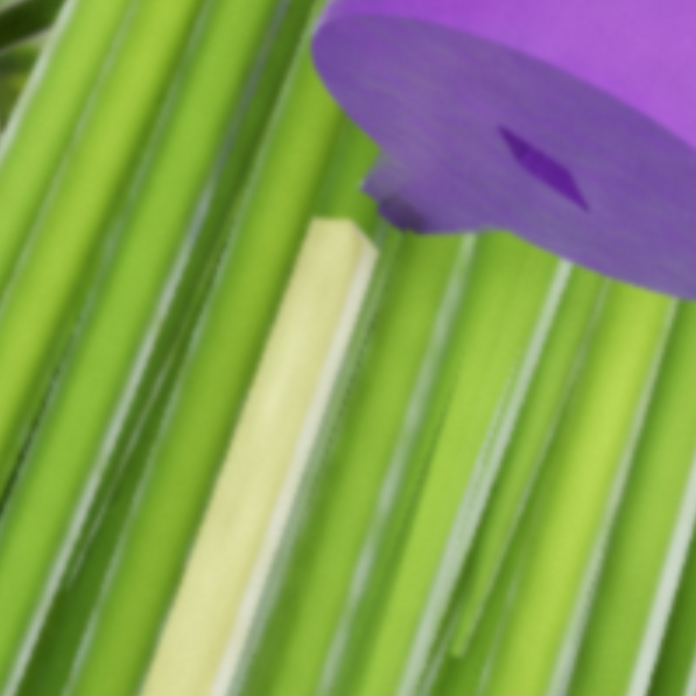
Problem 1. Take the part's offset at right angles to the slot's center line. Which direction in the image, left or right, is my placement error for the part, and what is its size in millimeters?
Left, 6.8 mm
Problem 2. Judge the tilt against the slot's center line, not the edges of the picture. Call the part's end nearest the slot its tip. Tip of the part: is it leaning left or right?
Left.
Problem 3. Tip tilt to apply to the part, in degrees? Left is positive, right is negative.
-8°
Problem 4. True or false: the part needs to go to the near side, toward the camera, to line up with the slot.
True
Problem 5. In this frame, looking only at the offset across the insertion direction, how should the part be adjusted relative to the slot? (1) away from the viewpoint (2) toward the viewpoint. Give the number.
2
